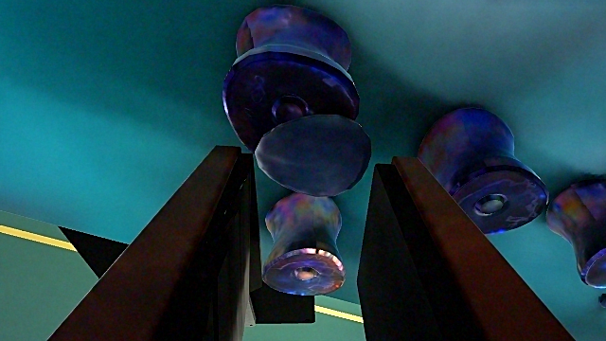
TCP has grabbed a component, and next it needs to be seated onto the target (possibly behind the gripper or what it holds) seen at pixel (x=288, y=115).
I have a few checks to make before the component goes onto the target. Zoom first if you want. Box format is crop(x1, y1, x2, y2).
crop(180, 0, 490, 310)
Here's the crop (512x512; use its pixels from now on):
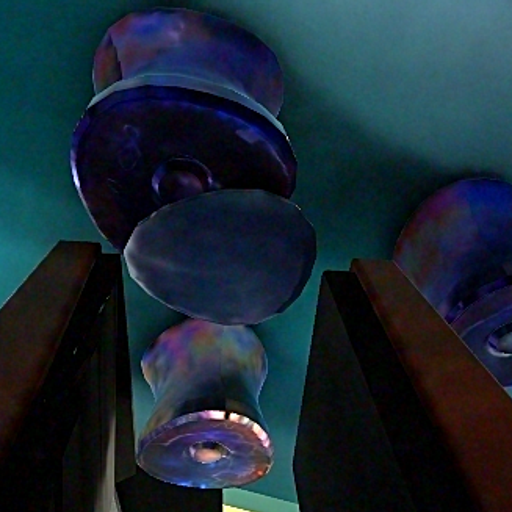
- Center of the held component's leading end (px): (224, 258)
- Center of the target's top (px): (179, 190)
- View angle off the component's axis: 45°
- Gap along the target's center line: 3.4 mm
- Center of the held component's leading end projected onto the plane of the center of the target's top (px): (223, 237)
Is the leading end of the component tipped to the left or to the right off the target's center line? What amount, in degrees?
1° right
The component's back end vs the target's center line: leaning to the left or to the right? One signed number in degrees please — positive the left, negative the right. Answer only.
1
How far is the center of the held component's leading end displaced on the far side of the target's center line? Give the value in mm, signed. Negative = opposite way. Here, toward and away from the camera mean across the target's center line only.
6.2
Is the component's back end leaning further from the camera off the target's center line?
Yes
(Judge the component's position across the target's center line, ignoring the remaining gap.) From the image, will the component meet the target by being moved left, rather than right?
Yes
